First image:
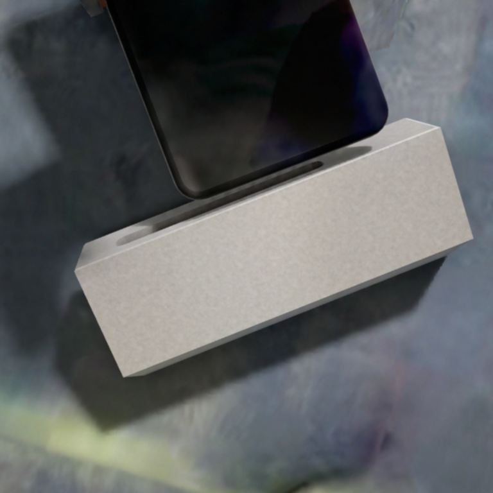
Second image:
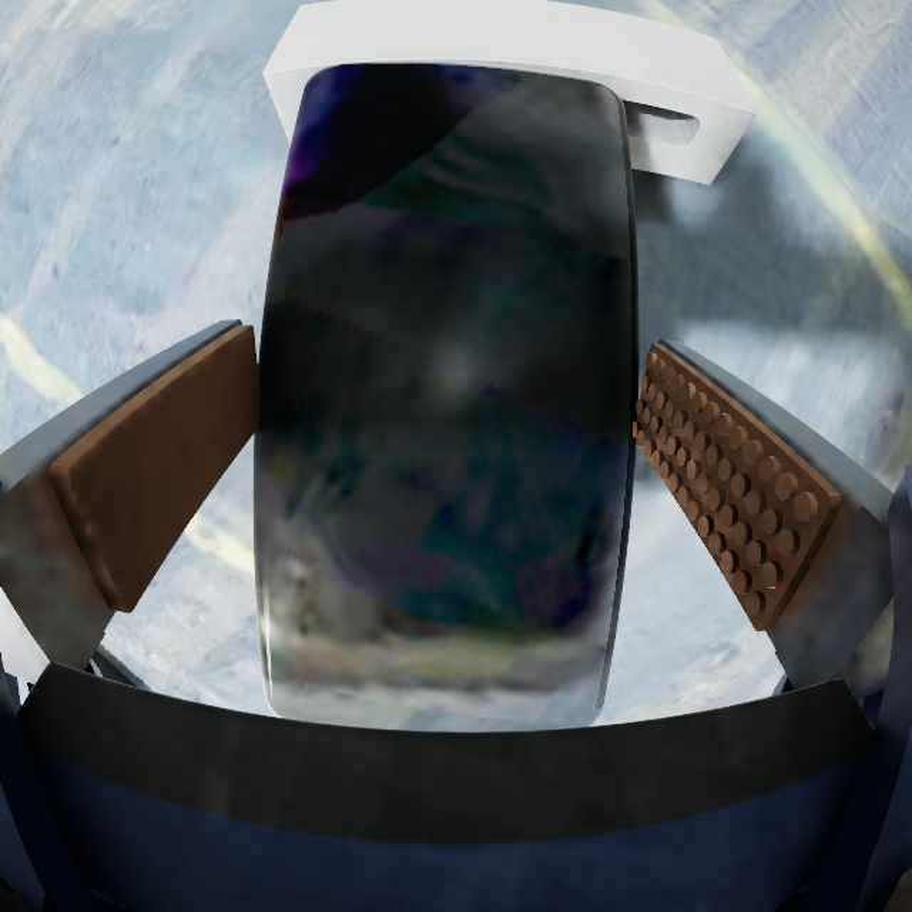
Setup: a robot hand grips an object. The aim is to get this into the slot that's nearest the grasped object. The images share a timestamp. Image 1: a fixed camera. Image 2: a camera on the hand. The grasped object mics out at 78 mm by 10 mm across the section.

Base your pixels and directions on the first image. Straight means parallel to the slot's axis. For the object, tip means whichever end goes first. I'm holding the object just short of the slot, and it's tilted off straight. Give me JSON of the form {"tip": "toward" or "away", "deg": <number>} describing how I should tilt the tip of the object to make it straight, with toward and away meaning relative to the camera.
{"tip": "away", "deg": 13}

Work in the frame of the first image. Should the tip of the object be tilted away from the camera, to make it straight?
Yes

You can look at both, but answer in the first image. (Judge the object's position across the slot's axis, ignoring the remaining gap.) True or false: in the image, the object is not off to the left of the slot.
True

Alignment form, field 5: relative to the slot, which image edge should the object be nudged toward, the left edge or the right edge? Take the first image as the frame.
Left edge

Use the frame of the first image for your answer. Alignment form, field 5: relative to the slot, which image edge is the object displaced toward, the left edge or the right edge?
Right edge

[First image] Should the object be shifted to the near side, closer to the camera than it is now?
No

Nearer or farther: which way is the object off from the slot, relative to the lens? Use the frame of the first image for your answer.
Nearer

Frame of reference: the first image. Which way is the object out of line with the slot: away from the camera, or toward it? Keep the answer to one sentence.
It is out of line toward the camera.
